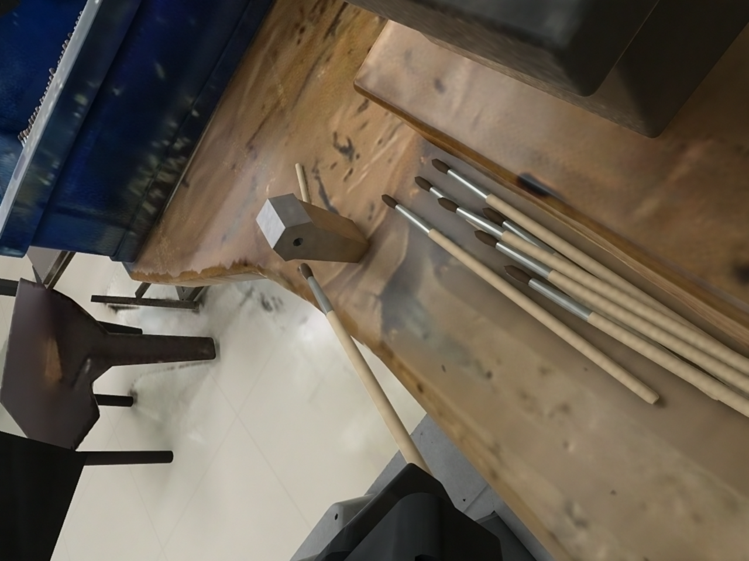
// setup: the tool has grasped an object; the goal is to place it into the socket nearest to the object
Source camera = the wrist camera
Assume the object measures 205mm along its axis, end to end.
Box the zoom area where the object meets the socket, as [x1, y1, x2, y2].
[250, 210, 350, 310]
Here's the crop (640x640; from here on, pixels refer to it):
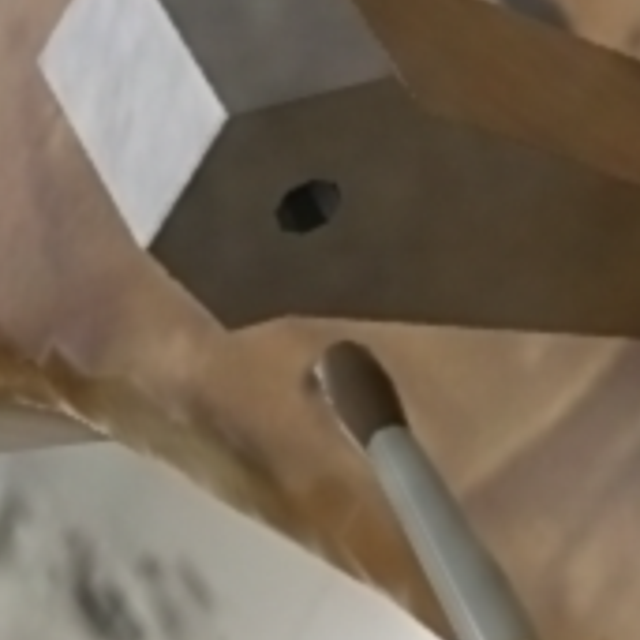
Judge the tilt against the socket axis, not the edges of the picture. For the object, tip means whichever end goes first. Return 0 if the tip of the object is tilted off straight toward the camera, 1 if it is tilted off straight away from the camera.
1
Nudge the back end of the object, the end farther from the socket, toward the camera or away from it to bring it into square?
Away from it
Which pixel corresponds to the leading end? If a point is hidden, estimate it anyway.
[332, 343]
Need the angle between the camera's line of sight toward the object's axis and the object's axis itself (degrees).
35
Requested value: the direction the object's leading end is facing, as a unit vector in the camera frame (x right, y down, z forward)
[-0.40, -0.53, 0.75]
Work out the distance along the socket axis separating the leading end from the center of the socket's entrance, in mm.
15.8
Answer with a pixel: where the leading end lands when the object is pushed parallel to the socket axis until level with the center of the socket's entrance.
[266, 233]
